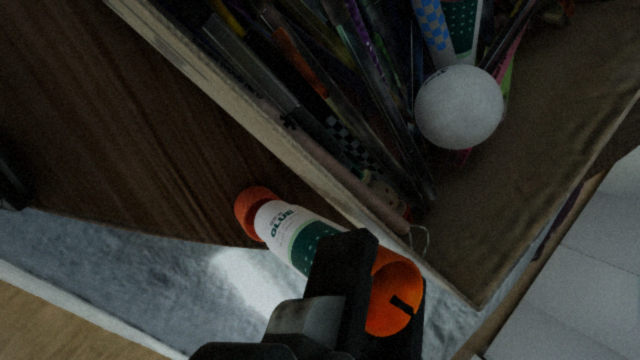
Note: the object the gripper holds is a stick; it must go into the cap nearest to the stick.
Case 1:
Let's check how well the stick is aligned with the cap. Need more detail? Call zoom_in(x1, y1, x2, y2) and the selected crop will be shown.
zoom_in(210, 160, 320, 270)
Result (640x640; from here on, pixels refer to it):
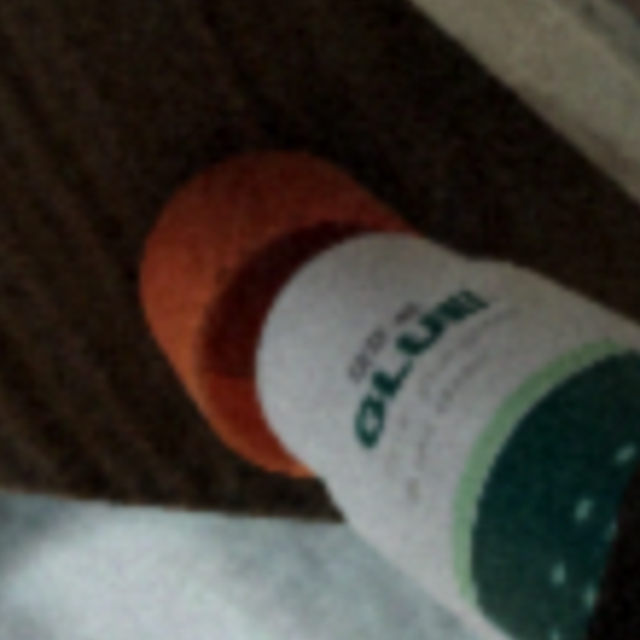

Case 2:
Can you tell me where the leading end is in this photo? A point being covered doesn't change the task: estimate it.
(378, 357)

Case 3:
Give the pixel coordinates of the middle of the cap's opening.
(331, 344)

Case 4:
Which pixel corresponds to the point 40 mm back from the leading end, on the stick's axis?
(573, 483)

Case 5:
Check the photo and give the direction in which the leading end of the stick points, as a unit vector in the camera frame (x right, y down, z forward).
[-0.48, -0.15, 0.87]

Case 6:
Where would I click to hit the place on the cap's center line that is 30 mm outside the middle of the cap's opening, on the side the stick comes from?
(435, 461)

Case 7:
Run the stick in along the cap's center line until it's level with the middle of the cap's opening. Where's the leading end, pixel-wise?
(363, 341)

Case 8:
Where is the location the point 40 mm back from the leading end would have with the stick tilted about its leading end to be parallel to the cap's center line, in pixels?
(536, 526)

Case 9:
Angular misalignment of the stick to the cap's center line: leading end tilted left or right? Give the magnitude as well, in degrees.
Left, 5°

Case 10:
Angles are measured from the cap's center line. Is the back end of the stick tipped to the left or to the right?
right

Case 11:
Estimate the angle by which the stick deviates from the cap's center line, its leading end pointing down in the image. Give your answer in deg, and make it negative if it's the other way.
4

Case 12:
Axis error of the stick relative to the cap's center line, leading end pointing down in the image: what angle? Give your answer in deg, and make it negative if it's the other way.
4
